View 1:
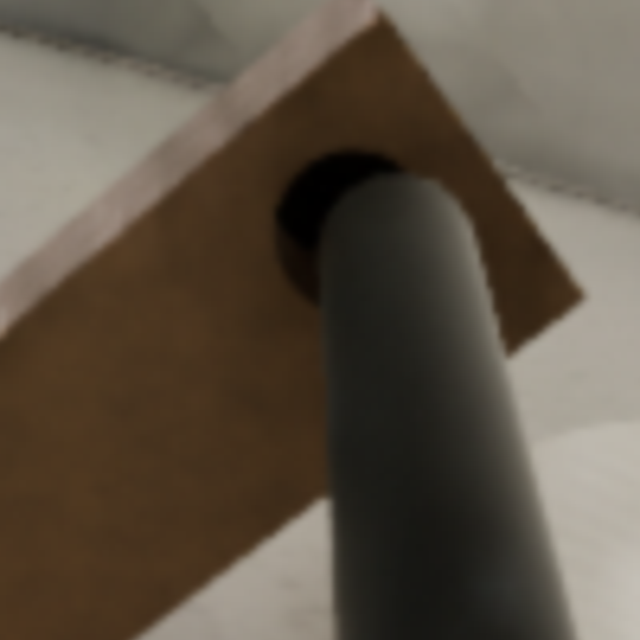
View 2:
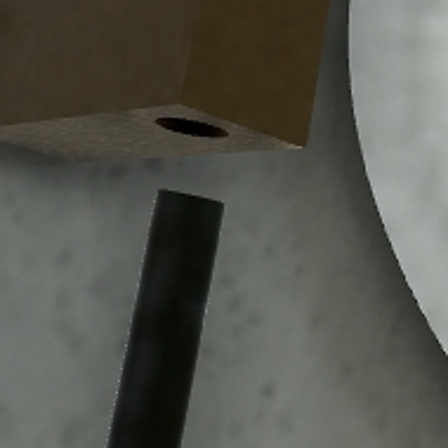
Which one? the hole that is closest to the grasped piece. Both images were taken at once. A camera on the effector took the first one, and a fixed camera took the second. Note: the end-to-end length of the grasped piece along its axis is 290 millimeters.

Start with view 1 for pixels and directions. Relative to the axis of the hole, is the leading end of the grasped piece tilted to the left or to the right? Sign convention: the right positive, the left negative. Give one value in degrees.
2

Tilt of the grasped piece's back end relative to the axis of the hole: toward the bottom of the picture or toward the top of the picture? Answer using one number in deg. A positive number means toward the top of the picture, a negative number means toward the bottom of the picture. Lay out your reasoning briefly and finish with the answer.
Leading end at [395, 251]
30 mm back along its center line: [420, 442]
If it were straight, that would be at [447, 367]
The difference has a component of 76.3 px toward the bottom of the picture
At about 19.84 px/mm, that's 76.3 / 19.84 = 3.8 mm
Its back end leans asin(3.8 / 30) = 7° that way, so its leading end points toward the top of the picture
Final answer: -7

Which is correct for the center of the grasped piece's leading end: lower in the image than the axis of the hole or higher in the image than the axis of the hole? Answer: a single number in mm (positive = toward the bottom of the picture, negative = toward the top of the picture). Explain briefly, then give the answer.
Leading end at [395, 251], hole at [353, 234]
Gap along the axis ≈ 9.5 mm
Pushed straight in, it lands at [384, 224]
Its miss has a component of 10.2 px toward the top of the picture
Scale that way ≈ 14.98 px/mm
Offset = 10.2 / 14.98 = 0.7 mm
Final answer: -0.7
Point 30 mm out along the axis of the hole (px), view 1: [388, 336]
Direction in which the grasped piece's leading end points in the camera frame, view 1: [0.05, -0.55, 0.83]
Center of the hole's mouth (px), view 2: [192, 128]
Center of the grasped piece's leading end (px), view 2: [191, 193]
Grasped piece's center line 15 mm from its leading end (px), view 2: [170, 302]
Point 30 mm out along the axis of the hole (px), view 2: [148, 342]
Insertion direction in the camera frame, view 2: [0.14, -0.92, 0.36]
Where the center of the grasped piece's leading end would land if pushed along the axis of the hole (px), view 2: [204, 128]

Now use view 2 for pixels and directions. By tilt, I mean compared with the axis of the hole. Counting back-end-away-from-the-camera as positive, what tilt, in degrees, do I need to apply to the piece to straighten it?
-8 degrees

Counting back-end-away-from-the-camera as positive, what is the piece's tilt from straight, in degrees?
8 degrees
